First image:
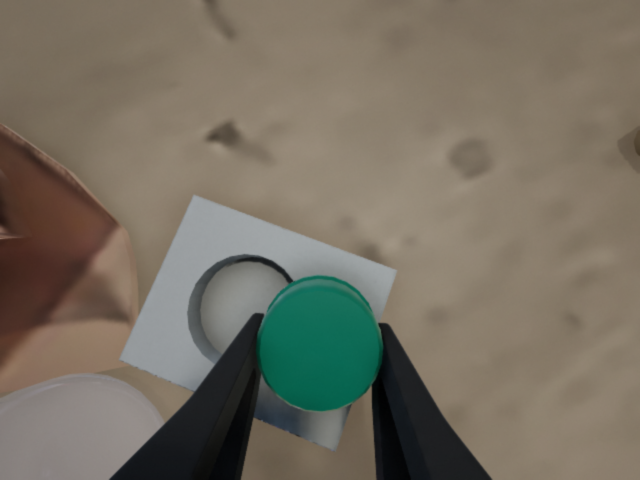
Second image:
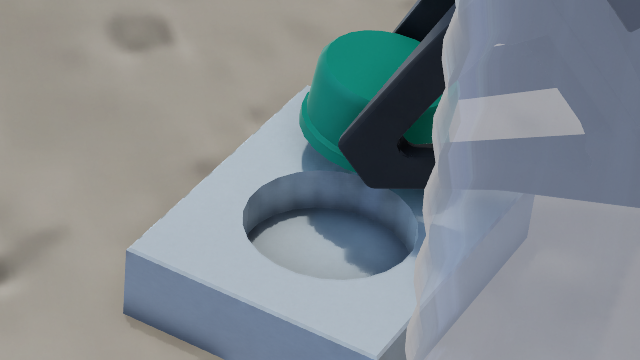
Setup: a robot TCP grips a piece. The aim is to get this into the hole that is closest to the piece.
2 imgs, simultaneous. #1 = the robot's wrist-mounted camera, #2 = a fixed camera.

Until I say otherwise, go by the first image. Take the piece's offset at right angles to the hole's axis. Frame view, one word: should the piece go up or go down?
up
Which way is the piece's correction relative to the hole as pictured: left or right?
Left
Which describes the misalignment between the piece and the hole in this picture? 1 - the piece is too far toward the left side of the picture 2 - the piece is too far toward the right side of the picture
2
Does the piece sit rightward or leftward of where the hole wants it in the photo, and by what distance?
Rightward, 28 mm
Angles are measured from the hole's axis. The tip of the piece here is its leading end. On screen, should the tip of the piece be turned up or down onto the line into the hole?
down
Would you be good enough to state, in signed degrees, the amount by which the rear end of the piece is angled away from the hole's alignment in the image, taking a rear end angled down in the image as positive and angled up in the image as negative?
+7°
